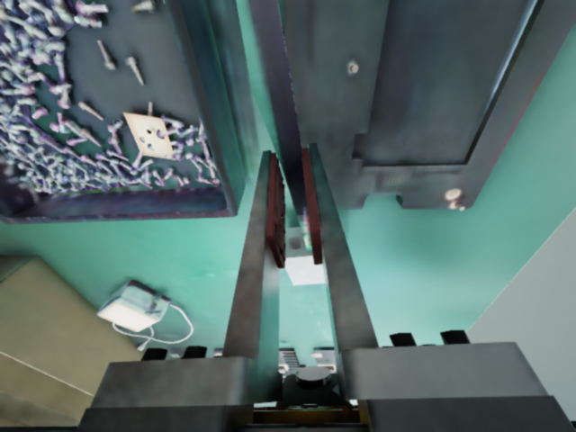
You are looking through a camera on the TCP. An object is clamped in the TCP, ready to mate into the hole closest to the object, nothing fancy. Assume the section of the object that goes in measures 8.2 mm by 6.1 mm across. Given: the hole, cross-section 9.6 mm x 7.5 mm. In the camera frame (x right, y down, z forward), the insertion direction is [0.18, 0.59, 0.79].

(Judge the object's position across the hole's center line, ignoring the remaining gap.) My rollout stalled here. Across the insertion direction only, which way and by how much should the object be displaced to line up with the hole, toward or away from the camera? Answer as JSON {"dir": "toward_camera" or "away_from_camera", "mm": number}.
{"dir": "away_from_camera", "mm": 4.5}
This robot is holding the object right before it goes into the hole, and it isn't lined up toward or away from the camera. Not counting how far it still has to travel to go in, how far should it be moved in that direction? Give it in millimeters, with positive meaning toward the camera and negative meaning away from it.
-4.5 mm
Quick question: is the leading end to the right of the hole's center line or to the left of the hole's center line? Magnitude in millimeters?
Right, 9.3 mm
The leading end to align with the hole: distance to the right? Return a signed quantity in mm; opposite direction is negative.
-9.3
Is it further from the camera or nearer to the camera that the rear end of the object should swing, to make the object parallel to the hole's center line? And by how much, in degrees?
Nearer, 1 degree
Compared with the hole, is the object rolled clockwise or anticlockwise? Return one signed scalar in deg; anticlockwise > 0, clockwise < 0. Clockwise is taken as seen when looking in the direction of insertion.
0
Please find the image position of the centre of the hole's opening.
(294, 243)
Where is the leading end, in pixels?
(309, 244)
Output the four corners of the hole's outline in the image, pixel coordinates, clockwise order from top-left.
(289, 237), (299, 236), (300, 248), (289, 249)
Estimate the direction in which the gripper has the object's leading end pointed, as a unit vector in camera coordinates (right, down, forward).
[0.18, 0.60, 0.78]
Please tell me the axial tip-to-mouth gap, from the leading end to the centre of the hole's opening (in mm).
0.9 mm
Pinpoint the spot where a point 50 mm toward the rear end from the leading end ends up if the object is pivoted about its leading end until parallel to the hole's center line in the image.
(298, 194)
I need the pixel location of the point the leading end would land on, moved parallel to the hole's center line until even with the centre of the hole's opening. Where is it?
(309, 245)
